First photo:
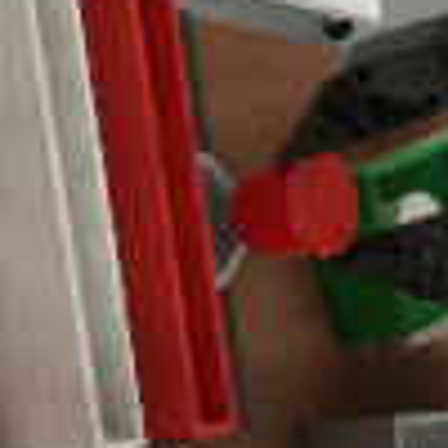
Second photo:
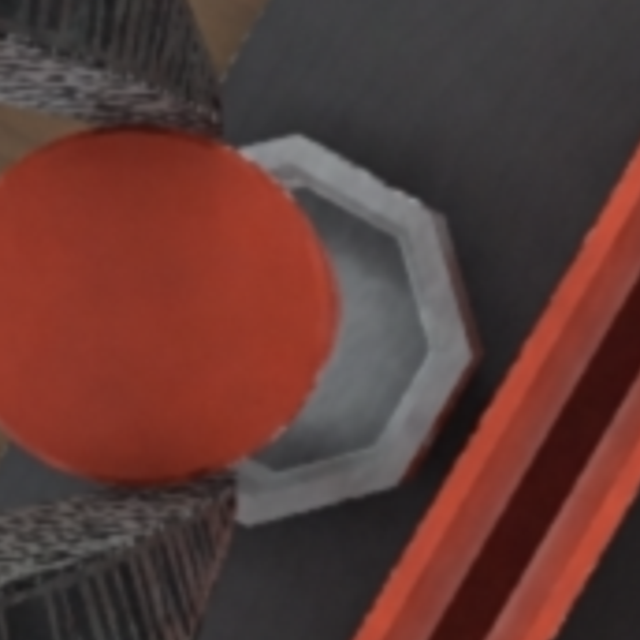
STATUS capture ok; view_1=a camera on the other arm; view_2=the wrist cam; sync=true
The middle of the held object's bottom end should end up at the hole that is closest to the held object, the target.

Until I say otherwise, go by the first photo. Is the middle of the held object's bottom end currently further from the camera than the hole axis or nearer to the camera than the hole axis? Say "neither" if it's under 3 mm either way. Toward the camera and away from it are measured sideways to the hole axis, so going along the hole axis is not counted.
neither
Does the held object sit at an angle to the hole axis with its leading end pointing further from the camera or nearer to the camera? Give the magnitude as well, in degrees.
Further, 1°
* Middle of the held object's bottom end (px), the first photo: (259, 215)
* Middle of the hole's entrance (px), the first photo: (198, 219)
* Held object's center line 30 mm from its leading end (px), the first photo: (317, 202)
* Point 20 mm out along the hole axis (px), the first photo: (234, 211)
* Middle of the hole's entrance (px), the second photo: (272, 330)
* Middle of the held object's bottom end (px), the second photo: (213, 305)
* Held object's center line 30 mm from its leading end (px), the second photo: (148, 306)
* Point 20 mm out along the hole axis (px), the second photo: (238, 333)
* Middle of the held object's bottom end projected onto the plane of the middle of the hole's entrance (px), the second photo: (269, 303)
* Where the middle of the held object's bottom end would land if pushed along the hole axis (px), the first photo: (203, 227)
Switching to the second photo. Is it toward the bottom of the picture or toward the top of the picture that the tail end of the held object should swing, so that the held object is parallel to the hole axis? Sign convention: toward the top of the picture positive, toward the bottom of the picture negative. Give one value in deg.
0
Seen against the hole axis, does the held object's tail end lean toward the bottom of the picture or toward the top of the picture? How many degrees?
0°
